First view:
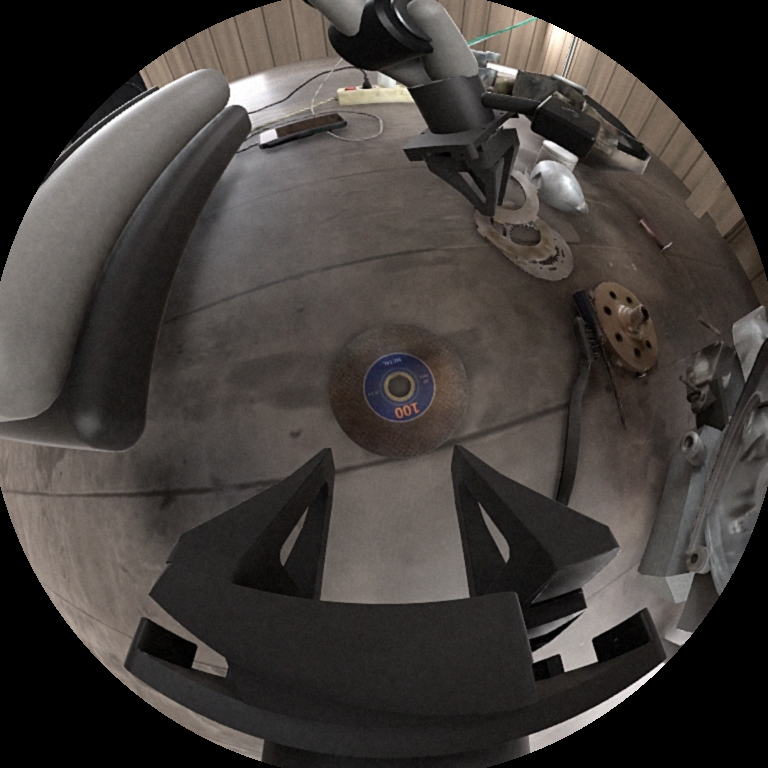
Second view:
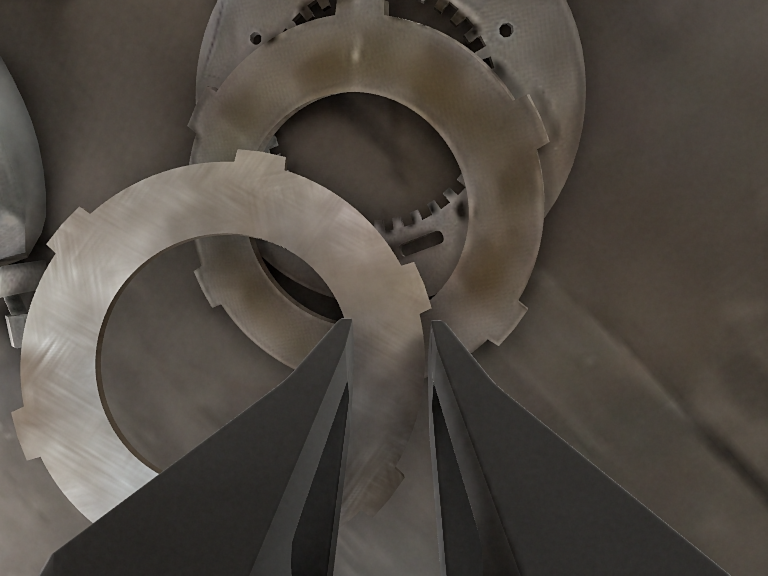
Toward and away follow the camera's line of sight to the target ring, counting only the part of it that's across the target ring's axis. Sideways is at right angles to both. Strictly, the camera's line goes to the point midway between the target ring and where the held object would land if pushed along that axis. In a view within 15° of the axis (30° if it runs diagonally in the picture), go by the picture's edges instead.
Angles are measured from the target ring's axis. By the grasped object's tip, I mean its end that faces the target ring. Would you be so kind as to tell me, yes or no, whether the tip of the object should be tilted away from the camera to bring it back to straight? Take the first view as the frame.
No
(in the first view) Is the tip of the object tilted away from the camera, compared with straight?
Yes
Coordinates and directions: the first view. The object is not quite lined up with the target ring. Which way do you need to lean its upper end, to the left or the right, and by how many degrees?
To the left, 13°
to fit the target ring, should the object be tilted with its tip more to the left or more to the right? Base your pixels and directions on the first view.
right
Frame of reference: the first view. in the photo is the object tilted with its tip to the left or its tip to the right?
left
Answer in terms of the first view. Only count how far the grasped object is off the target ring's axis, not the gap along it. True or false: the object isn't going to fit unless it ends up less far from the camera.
True
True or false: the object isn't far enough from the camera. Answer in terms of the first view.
False
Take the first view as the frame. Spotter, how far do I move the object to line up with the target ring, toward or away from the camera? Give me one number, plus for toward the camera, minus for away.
+29 mm
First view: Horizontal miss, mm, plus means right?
-31 mm
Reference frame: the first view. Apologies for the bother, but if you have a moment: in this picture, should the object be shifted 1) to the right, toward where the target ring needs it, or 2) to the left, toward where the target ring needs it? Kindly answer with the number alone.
1
